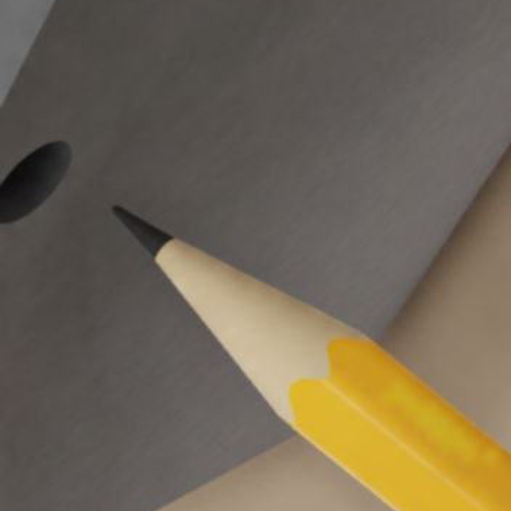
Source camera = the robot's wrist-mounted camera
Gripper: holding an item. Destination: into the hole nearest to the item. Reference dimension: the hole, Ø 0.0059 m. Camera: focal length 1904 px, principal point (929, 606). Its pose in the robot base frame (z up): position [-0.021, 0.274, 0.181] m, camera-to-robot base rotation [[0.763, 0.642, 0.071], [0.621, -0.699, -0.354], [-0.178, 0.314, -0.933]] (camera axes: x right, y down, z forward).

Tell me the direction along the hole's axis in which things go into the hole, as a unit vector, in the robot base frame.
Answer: [-1.00, 0.00, 0.00]
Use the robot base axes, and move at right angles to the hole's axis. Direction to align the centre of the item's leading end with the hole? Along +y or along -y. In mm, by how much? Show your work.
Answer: Move down in the image ≈ 1.9 mm, along [0.00, -0.89, 0.46]
Move farther from the camera ≈ -3.8 mm, along [0.00, -0.46, -0.89]
y: 1.9 × -0.89 + -3.8 × -0.46 = 0.1 mm
=> 0.1 mm +y
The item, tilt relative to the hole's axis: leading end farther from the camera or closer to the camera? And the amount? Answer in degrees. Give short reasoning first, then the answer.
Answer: If it were straight, the item would be seen about 69° from end-on
It's seen about 71° from end-on
Its tail end leans 71 - 69 = 2° farther from the camera, so its leading end points closer to the camera
=> 2 degrees closer
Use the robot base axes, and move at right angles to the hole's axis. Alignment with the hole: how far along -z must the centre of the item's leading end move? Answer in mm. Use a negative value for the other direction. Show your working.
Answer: Move down in the image ≈ 1.9 mm, along [0.00, -0.89, 0.46]
Move farther from the camera ≈ -3.8 mm, along [0.00, -0.46, -0.89]
z: 1.9 × 0.46 + -3.8 × -0.89 = 4.3 mm
=> -4.3
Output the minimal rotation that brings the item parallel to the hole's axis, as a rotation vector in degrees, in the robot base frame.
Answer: [0, -1, 0]
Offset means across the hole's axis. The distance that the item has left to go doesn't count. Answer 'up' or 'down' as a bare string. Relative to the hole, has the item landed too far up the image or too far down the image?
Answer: up
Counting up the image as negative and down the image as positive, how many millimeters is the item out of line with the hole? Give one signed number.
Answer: -1.9 mm
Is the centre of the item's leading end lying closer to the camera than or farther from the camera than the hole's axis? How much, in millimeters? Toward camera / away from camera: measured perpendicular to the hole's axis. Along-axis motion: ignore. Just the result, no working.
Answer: 3.8 mm farther
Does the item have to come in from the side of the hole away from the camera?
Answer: Yes
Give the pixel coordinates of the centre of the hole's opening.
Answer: (32, 182)
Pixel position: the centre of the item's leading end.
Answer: (111, 205)
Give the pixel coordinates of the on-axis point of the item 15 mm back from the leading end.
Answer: (315, 371)
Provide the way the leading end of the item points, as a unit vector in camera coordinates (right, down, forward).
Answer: [-0.77, -0.63, -0.09]
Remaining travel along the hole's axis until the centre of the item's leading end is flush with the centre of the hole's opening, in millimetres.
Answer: 2.6 mm
